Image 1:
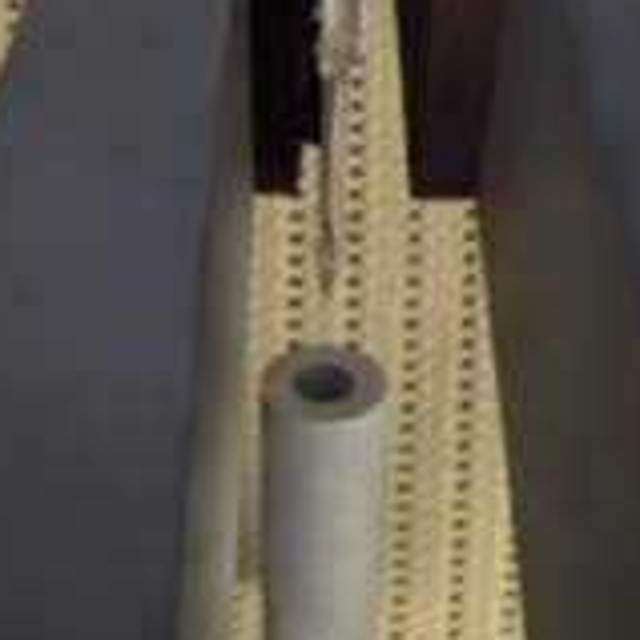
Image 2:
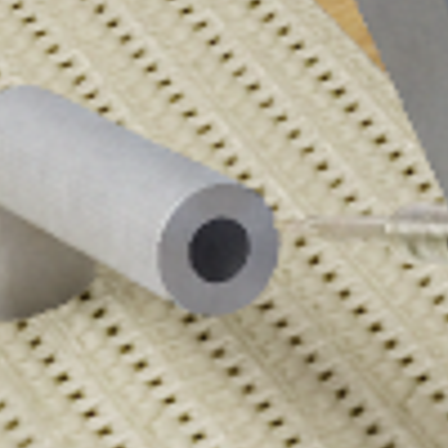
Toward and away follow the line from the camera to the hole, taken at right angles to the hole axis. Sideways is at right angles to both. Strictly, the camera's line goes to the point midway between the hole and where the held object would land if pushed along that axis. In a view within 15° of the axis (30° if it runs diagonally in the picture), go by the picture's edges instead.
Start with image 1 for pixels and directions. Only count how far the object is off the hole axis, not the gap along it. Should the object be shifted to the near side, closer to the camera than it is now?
No
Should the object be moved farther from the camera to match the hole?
Yes
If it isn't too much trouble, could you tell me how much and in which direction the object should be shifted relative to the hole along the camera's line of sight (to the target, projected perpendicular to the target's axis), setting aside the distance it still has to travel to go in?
8 mm away from the camera
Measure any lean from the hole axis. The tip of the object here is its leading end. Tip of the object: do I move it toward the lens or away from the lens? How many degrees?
Toward the lens, 12°
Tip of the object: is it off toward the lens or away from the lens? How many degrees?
Away from the lens, 12°
